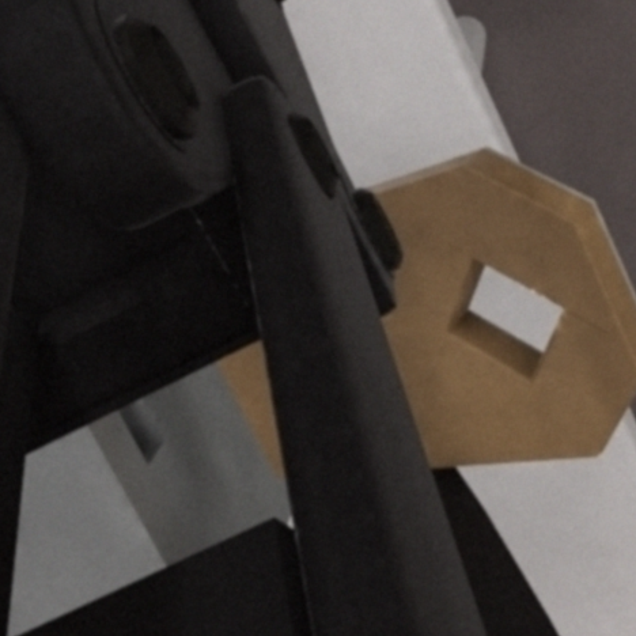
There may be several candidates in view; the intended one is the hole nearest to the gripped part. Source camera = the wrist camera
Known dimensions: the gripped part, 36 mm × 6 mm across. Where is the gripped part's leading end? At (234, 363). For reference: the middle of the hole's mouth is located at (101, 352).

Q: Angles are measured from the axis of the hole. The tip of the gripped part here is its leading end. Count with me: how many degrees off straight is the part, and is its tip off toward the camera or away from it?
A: 25 degrees, away from the camera.
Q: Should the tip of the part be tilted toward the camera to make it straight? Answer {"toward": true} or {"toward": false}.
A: {"toward": true}
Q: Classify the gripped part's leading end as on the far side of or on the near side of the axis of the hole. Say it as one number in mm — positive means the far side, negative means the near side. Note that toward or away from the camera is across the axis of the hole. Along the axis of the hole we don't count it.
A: -2.0
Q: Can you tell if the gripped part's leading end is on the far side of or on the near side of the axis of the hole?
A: Near side
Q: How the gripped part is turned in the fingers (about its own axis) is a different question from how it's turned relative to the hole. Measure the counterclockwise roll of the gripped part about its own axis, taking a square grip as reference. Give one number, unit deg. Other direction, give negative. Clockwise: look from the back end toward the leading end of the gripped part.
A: -2
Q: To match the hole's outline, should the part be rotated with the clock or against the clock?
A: against
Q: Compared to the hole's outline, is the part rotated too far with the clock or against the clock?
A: with
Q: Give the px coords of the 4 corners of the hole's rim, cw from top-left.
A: (31, 254), (54, 237), (164, 440), (148, 466)
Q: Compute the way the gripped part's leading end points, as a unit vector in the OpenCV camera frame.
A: [-0.71, 0.23, 0.66]
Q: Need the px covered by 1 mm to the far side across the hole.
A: 3.5
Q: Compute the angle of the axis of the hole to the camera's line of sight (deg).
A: 58 degrees
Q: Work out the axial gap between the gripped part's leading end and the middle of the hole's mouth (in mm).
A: 21.3 mm
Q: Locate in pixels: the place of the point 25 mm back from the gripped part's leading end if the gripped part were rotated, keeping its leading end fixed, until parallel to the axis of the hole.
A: (391, 307)
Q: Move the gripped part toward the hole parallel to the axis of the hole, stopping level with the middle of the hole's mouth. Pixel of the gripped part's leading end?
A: (111, 405)
